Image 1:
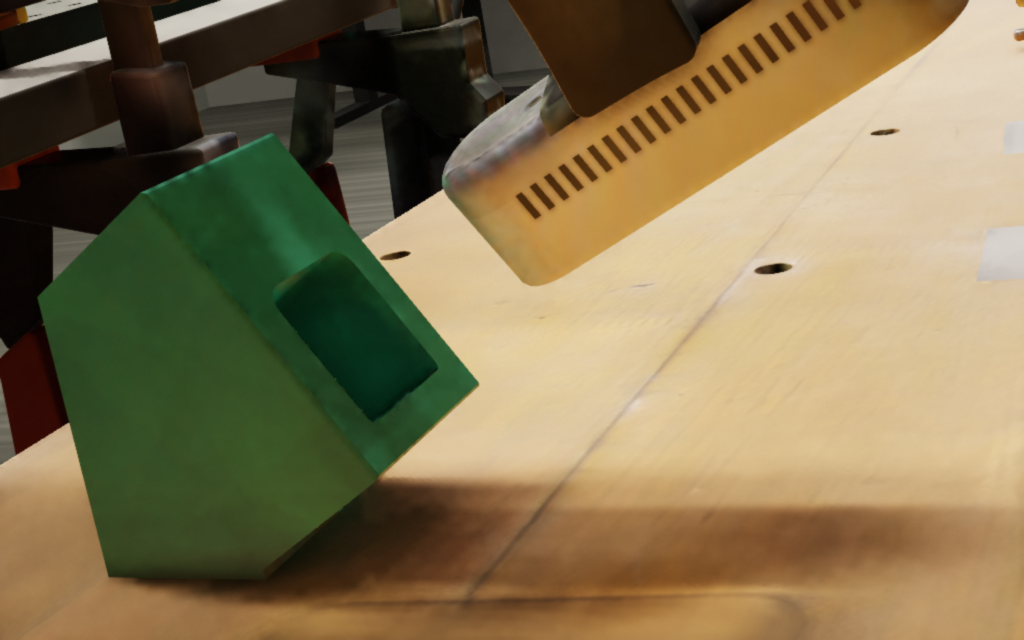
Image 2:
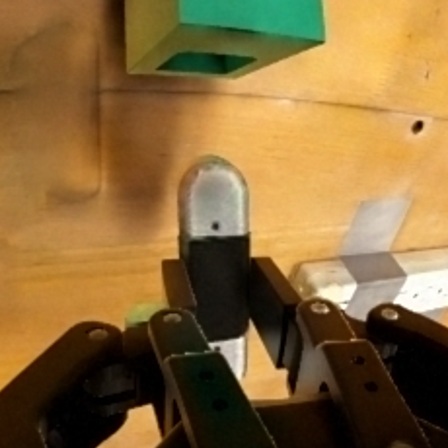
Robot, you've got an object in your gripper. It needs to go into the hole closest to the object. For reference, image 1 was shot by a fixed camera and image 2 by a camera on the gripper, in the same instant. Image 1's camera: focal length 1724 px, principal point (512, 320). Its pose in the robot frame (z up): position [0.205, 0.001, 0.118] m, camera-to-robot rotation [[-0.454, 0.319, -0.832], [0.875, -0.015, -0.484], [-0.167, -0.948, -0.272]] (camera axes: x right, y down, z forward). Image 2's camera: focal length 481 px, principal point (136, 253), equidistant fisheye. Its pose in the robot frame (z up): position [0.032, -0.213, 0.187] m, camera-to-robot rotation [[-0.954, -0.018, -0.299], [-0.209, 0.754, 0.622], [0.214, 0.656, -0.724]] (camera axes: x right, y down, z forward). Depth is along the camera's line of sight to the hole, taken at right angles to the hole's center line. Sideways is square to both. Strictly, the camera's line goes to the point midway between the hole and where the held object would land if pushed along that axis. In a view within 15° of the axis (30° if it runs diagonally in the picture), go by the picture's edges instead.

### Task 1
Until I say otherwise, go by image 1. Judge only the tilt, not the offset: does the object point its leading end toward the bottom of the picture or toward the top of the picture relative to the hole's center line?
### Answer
up
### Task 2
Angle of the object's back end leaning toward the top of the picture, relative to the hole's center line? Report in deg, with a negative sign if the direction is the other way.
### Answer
-6
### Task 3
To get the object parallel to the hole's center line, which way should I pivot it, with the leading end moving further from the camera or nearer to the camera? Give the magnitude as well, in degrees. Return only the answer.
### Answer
4° further
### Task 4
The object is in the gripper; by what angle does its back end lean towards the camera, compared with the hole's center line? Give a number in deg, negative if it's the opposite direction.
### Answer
-4
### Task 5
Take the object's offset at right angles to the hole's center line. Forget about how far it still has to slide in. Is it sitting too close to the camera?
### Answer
No
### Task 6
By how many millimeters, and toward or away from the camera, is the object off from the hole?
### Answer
0.6 mm away from the camera.
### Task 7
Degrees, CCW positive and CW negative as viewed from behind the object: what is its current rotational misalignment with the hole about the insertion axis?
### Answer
18°
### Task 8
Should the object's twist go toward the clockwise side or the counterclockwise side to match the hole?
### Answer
clockwise
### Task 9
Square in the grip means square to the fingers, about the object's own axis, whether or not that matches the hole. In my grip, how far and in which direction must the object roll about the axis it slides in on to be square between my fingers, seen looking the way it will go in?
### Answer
6° clockwise
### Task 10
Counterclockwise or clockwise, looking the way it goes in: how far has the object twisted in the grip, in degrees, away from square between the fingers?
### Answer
counterclockwise, 6 degrees
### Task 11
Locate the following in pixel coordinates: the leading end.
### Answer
(480, 225)
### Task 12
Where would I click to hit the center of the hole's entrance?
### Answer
(356, 332)
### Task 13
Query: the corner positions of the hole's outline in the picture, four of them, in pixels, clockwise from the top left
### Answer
(264, 292), (340, 245), (440, 368), (373, 425)
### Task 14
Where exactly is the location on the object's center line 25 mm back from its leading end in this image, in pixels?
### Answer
(598, 146)
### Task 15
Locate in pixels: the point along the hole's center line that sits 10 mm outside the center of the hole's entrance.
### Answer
(392, 300)
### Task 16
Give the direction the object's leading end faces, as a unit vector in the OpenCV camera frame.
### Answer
[-0.77, 0.49, 0.41]
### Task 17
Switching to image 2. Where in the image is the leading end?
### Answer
(209, 156)
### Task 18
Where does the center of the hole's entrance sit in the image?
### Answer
(205, 63)
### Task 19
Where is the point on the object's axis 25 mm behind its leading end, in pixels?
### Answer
(212, 228)
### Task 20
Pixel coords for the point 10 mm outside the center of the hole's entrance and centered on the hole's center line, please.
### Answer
(206, 92)
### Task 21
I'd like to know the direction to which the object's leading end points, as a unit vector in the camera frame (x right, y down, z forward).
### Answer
[-0.07, -0.96, -0.28]
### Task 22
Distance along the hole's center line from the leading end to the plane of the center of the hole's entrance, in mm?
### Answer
32.4 mm
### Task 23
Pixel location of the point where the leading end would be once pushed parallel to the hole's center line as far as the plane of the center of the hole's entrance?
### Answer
(207, 64)
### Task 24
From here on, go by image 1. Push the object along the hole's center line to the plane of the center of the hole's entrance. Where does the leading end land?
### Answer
(357, 330)
